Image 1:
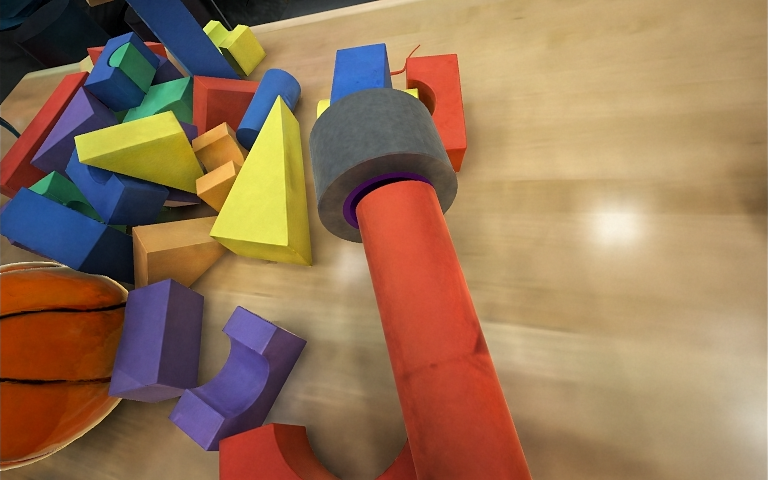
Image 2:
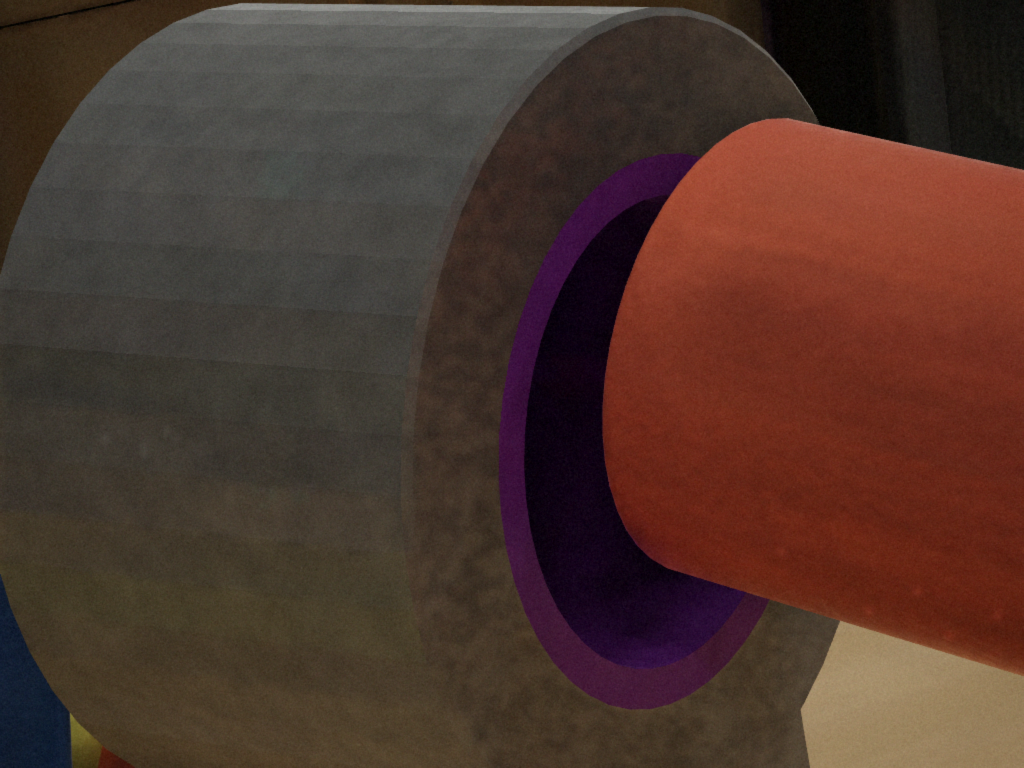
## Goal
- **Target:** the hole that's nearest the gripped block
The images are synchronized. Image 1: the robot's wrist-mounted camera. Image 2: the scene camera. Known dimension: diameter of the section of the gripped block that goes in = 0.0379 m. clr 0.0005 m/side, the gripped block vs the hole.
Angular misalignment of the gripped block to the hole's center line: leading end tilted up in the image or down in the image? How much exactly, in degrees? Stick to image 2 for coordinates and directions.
up, 9°

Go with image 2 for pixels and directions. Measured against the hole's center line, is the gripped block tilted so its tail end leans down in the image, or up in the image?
down

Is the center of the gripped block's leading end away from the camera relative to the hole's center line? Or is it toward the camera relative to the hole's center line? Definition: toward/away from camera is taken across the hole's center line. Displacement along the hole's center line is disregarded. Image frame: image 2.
away

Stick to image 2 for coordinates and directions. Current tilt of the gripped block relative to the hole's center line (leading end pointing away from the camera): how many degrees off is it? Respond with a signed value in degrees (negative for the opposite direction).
-2

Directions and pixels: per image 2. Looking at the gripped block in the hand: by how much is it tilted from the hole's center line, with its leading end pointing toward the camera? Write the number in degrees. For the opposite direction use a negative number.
2

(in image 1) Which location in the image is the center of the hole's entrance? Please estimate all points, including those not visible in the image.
(389, 205)

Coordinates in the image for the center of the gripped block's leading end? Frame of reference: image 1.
(395, 203)

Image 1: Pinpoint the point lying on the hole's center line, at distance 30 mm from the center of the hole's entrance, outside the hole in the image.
(403, 257)

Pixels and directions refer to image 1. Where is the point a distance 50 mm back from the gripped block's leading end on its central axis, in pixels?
(424, 307)

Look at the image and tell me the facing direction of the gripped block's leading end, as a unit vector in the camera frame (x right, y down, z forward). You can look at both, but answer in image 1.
[-0.23, -0.90, 0.38]

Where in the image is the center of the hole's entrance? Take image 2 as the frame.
(665, 431)

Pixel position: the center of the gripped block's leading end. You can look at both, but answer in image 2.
(734, 345)

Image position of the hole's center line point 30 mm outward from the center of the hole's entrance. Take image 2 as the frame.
(992, 460)

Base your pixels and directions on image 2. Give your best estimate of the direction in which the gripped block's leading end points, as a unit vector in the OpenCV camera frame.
[-0.80, -0.22, 0.55]

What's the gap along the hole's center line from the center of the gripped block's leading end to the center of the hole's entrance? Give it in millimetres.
5.0 mm

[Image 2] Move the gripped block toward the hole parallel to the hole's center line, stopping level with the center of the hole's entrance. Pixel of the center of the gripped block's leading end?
(682, 342)

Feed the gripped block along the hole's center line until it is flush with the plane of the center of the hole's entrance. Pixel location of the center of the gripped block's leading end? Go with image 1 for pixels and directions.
(393, 194)

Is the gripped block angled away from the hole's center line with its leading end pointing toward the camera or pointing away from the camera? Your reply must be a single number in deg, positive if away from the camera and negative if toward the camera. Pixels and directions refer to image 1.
-9

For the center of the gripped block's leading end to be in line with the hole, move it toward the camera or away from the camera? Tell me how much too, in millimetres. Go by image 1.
away, 6.9 mm
